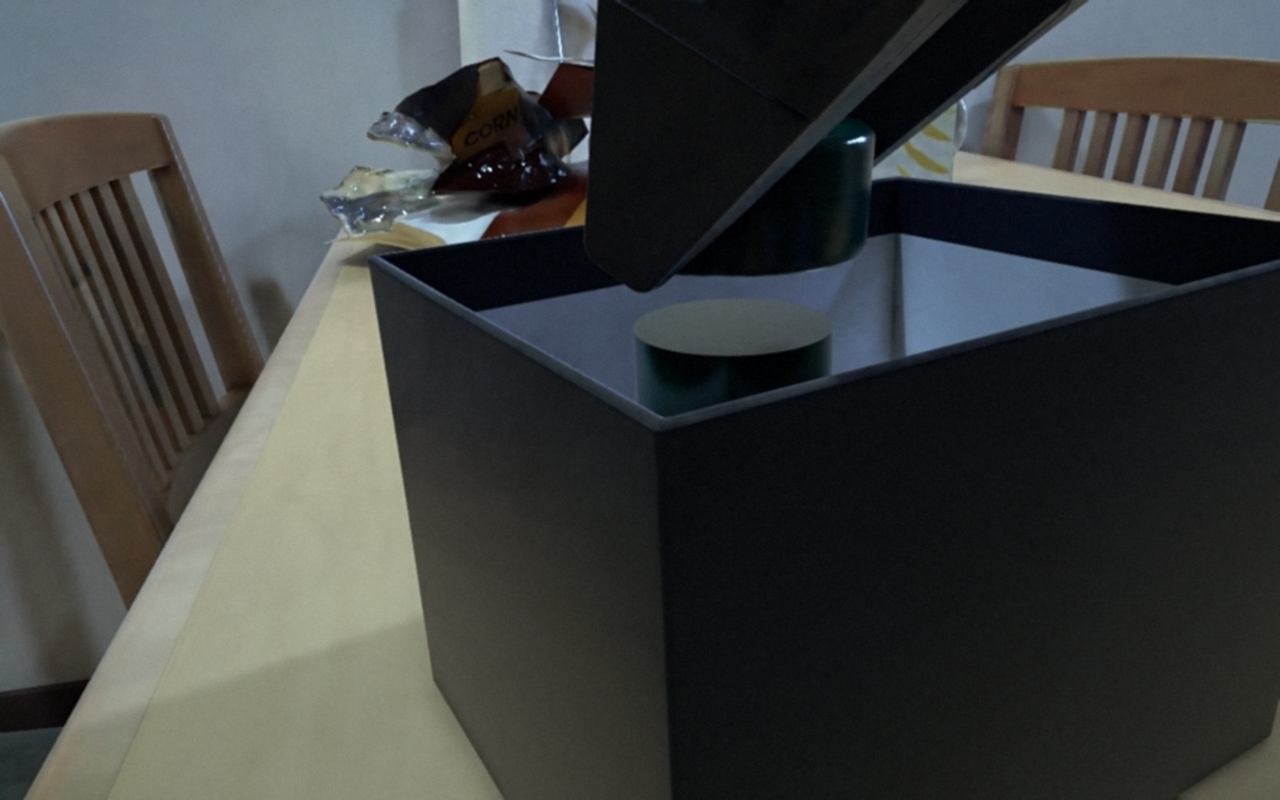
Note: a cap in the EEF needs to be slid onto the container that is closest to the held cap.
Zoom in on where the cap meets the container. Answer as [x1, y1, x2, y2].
[460, 110, 930, 580]
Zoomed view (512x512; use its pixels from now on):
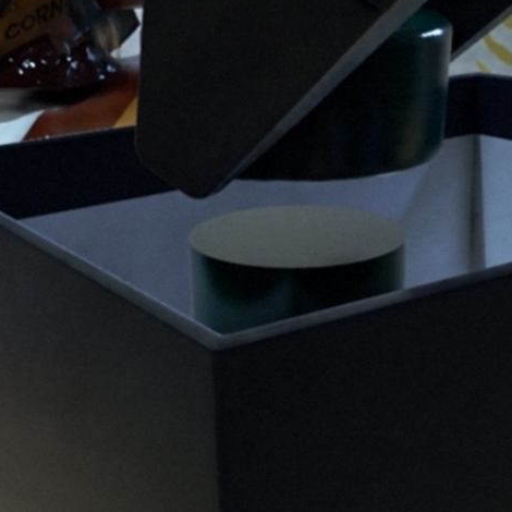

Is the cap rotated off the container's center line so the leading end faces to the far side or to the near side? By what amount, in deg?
1 degree to the near side

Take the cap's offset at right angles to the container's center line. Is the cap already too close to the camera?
Yes

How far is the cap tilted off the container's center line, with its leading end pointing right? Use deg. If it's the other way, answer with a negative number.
-1

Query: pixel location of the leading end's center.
[292, 150]

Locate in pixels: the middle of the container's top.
[296, 233]

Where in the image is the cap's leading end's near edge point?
[292, 183]

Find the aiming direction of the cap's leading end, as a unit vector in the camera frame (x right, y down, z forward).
[0.02, 0.94, 0.35]

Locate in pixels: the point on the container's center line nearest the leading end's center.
[295, 144]

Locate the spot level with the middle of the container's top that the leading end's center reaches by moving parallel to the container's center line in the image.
[293, 240]
